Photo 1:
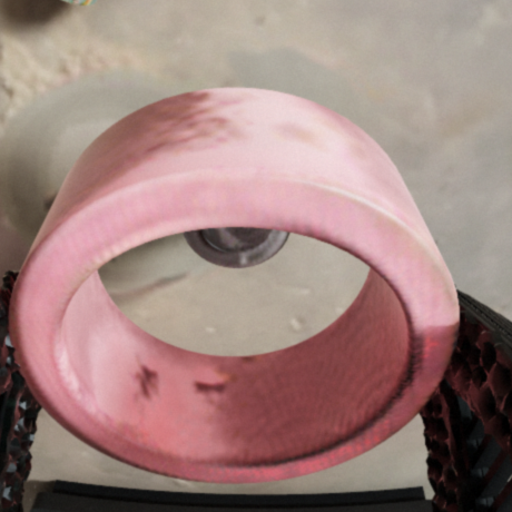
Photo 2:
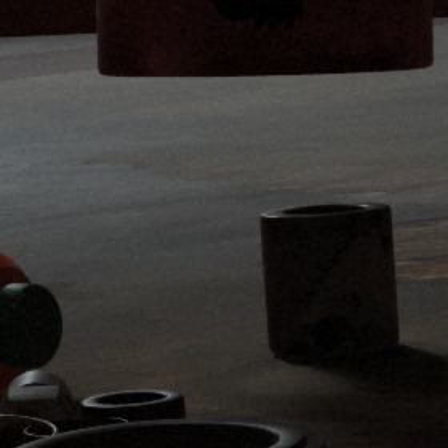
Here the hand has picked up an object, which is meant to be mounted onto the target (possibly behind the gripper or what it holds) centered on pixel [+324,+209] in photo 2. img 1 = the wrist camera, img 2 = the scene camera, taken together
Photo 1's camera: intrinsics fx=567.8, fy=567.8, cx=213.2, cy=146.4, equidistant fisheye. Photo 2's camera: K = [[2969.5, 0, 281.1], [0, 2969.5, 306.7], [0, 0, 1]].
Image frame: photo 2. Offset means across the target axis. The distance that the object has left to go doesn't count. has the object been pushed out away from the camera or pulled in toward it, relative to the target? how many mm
pushed out away from the camera, 0.9 mm
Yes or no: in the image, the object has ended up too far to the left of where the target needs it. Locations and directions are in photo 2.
Yes
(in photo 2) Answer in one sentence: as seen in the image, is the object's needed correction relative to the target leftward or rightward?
Its needed correction is rightward.
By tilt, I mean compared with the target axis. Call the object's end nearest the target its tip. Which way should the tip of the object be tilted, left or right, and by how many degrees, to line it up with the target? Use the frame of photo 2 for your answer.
Right, 3 degrees
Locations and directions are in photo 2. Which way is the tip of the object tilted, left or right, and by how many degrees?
Left, 3 degrees
